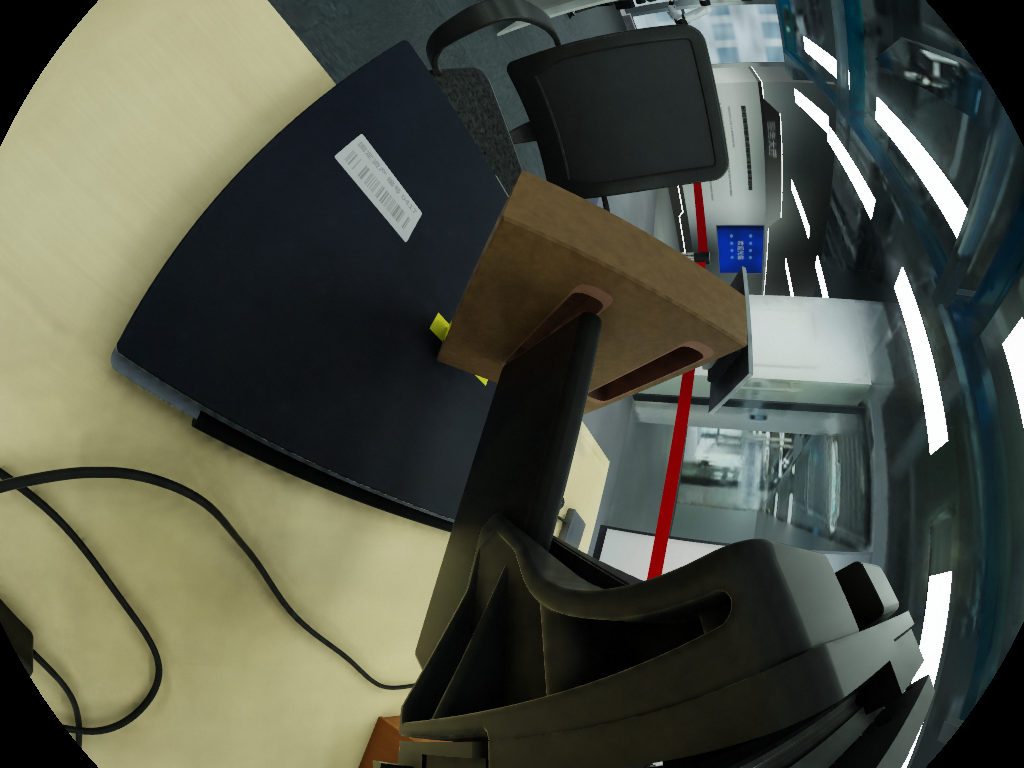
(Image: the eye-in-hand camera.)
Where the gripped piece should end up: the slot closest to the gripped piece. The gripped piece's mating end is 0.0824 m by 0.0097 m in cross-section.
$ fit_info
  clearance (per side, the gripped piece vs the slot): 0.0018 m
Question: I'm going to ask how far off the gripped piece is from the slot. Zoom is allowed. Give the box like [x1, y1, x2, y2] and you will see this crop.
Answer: [390, 230, 760, 600]
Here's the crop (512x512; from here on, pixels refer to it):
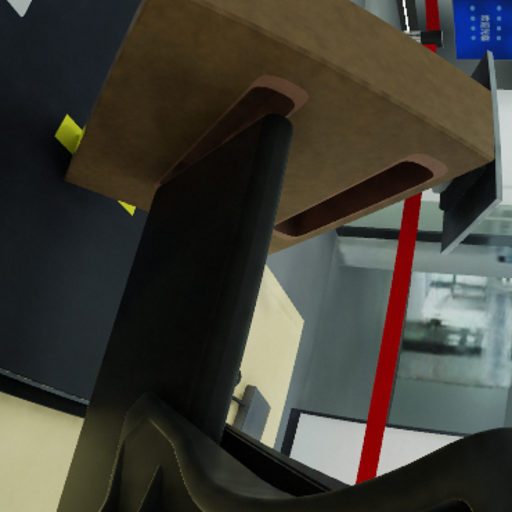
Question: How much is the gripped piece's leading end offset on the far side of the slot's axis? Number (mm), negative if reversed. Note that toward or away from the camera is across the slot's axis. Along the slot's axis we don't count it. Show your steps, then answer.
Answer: Leading end at (214, 157), slot at (215, 151)
Gap along the axis ≈ 0.6 mm
Pushed straight in, it lands at (215, 155)
Its miss has a component of 4.2 px farther from the camera
Scale that way ≈ 1.4 px/mm
Offset = 4.2 / 1.4 = 3.0 mm
=> 3.0
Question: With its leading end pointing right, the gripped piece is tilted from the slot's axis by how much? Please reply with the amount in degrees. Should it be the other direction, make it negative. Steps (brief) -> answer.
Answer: Leading end at (214, 157)
50 mm back along its center line: (174, 301)
If it were straight, that would be at (177, 302)
The difference has a component of 3.1 px left
At about 3.34 px/mm, that's 3.1 / 3.34 = 0.9 mm
Its rear end leans asin(0.9 / 50) = 1° that way, so its leading end points right
=> 1
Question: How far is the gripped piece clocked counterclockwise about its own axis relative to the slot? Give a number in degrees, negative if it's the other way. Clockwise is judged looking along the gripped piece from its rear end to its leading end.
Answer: -5
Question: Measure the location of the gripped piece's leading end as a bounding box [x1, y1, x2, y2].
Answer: [157, 105, 296, 192]
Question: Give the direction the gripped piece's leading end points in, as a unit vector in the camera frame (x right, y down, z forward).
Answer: [0.27, -0.90, 0.35]
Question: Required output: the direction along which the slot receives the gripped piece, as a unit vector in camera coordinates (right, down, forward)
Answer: [0.26, -0.90, 0.34]
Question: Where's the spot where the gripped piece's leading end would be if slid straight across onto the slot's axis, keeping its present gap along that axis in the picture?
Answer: (215, 153)
